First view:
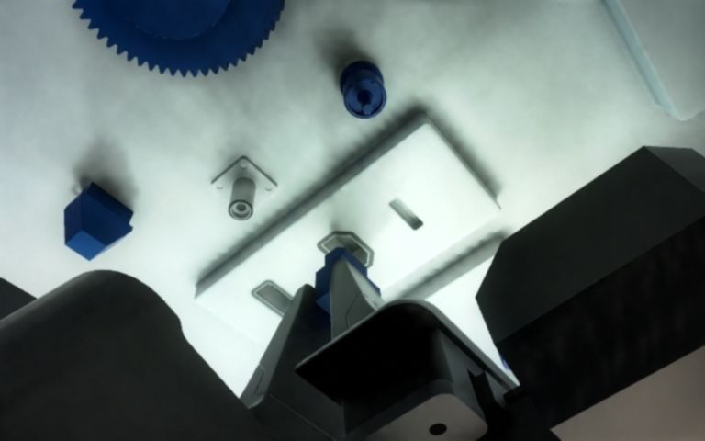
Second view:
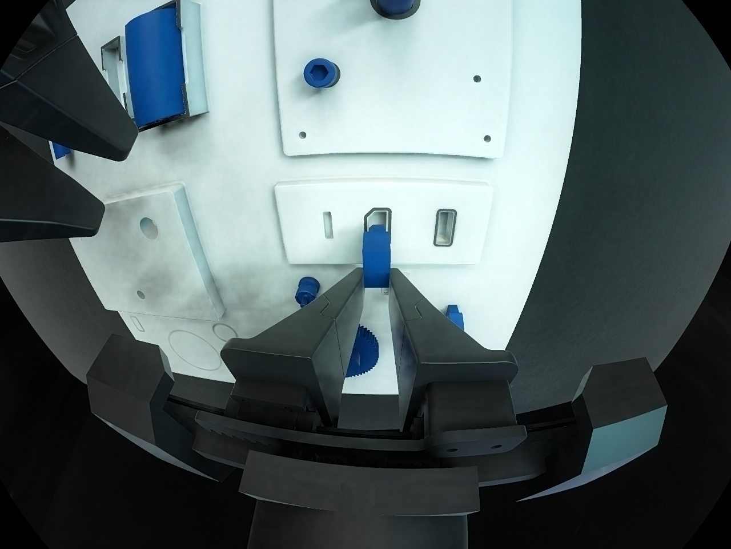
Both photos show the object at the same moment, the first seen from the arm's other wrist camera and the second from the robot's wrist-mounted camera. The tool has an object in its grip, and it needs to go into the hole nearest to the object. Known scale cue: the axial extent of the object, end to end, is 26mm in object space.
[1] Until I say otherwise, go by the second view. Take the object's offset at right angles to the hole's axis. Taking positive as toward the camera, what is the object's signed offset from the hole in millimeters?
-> -1.8 mm

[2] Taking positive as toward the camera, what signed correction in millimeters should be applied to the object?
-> +1.8 mm

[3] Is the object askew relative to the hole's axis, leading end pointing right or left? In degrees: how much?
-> 0°

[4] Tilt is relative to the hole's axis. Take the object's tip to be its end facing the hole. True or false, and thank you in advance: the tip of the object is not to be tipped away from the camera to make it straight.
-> False

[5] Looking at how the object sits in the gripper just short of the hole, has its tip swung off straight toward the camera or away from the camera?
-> Its tip has swung 4° toward the camera.

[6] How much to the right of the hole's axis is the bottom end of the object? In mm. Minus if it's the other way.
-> -0.3
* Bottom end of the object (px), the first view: (347, 263)
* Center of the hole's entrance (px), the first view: (348, 252)
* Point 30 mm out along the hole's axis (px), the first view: (354, 307)
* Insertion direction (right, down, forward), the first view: [-0.07, -0.58, 0.81]
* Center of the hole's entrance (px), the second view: (377, 227)
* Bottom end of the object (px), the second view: (377, 238)
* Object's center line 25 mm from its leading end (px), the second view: (376, 268)
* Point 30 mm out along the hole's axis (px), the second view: (377, 257)
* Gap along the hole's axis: 8.8 mm
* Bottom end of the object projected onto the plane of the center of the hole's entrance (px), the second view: (377, 230)
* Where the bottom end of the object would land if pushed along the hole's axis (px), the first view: (346, 248)

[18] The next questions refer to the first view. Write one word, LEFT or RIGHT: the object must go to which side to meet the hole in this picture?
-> RIGHT

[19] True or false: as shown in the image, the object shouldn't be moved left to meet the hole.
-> True
